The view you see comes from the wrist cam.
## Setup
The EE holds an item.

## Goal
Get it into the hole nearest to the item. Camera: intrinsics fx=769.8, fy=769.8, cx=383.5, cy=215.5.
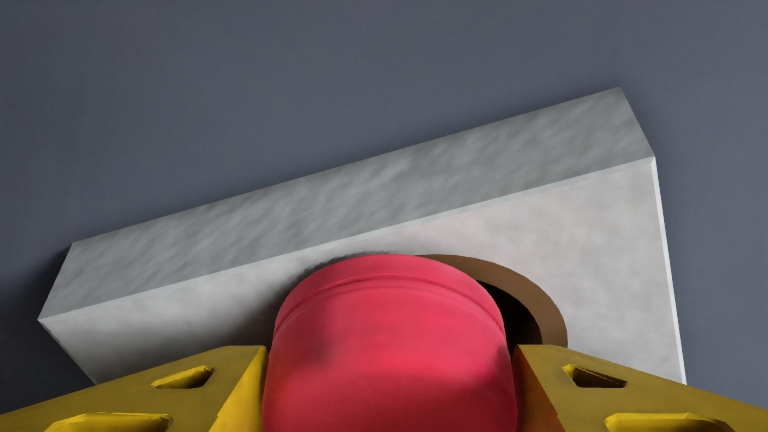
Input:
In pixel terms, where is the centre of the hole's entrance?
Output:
(428, 356)

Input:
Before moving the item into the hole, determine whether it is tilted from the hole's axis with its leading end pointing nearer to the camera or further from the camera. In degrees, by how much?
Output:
0 degrees

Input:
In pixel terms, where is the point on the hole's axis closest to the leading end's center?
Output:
(429, 364)

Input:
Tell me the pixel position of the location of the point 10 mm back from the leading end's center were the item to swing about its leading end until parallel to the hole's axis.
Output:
(390, 396)

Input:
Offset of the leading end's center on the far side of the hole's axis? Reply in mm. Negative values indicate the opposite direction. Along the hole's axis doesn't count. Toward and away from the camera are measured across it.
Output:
-6.1

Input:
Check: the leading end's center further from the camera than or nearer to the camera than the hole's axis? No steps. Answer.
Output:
nearer

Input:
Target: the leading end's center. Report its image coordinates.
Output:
(389, 337)

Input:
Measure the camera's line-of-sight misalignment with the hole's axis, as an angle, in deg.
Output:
50

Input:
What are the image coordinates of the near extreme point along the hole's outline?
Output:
(426, 274)

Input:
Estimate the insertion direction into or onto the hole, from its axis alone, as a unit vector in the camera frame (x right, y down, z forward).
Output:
[-0.01, -0.63, 0.78]

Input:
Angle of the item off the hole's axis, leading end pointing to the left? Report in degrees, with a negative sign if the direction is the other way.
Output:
-1

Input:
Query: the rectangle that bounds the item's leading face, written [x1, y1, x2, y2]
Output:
[274, 252, 504, 407]

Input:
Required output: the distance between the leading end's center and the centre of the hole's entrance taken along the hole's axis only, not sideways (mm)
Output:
1.4

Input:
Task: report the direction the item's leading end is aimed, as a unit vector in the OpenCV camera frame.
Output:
[0.01, -0.63, 0.78]

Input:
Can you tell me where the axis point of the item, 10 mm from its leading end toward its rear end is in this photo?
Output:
(389, 396)

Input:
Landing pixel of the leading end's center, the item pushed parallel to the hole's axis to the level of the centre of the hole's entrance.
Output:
(389, 329)

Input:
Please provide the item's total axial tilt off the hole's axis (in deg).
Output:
1
